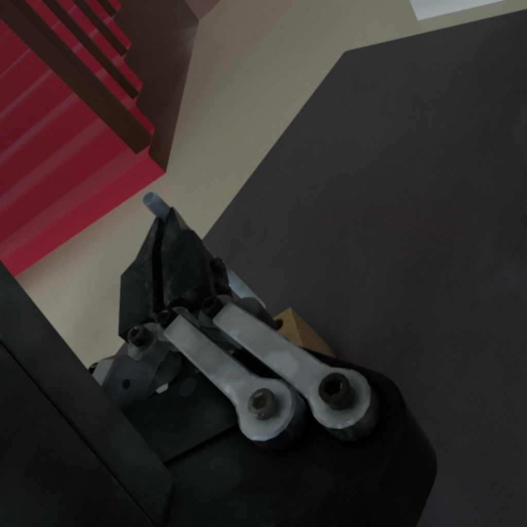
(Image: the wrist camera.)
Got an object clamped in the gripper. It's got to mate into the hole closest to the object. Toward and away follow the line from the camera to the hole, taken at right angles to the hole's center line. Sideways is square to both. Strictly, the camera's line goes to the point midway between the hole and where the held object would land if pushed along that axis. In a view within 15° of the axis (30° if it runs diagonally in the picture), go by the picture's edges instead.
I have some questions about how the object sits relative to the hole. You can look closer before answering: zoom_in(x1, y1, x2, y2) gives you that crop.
zoom_in(210, 260, 320, 370)
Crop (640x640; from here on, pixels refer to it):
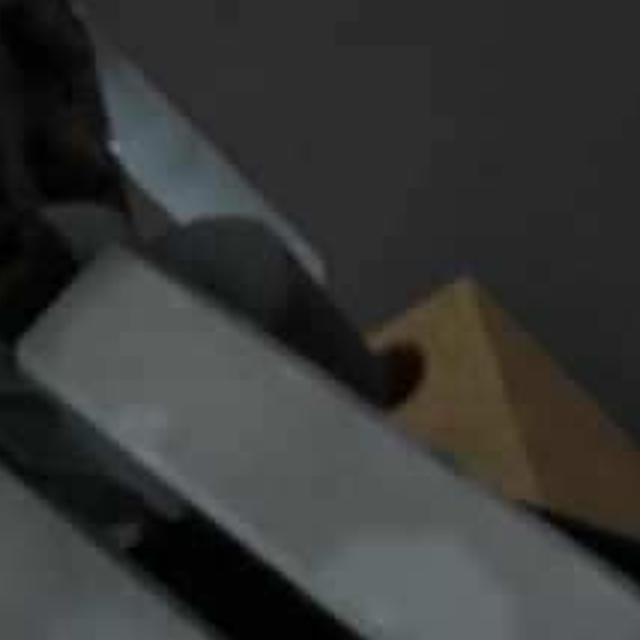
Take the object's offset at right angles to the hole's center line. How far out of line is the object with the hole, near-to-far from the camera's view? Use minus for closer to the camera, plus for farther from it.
-4.4 mm
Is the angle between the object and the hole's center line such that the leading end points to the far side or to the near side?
far side
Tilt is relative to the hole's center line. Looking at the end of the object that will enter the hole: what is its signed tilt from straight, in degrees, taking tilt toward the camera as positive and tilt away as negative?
-11°
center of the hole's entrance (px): (391, 377)
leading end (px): (295, 283)
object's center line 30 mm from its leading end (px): (125, 115)
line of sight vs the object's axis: 39°
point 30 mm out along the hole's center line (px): (204, 201)
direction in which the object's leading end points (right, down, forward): [0.44, 0.51, 0.74]
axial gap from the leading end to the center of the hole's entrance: 20.0 mm
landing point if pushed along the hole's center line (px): (416, 399)
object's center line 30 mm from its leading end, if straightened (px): (87, 85)
